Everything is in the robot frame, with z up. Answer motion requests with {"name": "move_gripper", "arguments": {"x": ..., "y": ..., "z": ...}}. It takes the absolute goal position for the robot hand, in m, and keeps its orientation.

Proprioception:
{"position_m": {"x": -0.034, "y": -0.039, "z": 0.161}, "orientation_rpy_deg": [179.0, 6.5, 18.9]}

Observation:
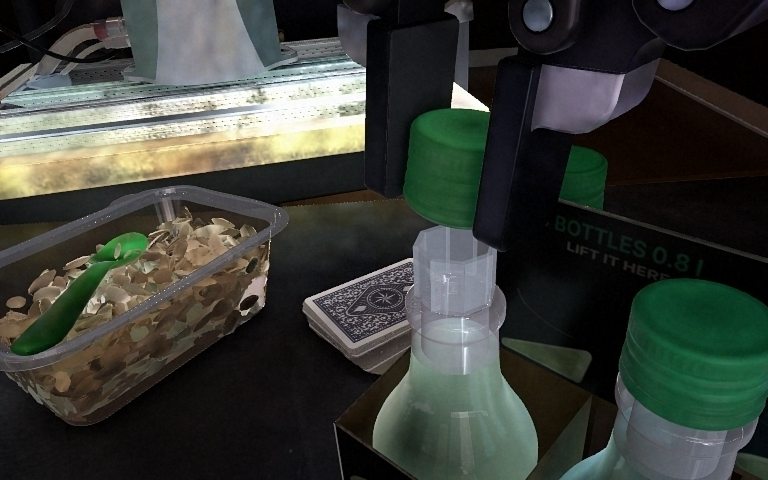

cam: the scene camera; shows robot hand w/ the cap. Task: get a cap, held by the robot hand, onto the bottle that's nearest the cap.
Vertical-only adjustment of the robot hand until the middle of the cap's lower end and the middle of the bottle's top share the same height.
{"name": "move_gripper", "arguments": {"x": -0.034, "y": -0.039, "z": 0.149}}
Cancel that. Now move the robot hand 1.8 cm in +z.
{"name": "move_gripper", "arguments": {"x": -0.034, "y": -0.039, "z": 0.179}}
